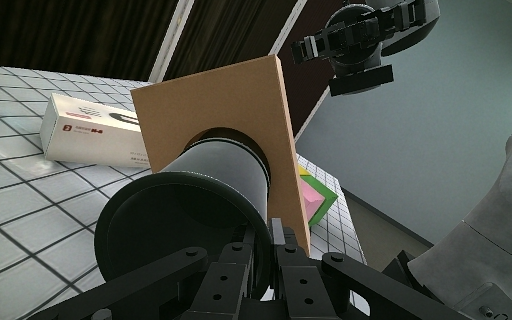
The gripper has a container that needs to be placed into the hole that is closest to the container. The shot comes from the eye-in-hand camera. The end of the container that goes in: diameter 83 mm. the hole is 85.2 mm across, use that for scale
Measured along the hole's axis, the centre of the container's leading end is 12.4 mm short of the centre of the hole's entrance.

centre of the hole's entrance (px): (223, 175)
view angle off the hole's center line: 25 degrees
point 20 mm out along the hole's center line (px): (214, 182)
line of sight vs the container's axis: 25 degrees
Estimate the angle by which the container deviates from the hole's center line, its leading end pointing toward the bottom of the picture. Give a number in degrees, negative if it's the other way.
-4
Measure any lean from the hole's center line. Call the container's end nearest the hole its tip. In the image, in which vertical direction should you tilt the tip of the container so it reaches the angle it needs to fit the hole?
Down
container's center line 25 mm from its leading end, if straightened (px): (208, 196)
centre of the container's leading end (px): (220, 186)
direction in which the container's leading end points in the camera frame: [0.05, -0.28, 0.96]
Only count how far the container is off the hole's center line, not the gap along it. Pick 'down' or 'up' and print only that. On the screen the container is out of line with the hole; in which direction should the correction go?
up
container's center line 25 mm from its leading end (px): (213, 198)
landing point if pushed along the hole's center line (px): (224, 181)
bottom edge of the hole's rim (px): (224, 220)
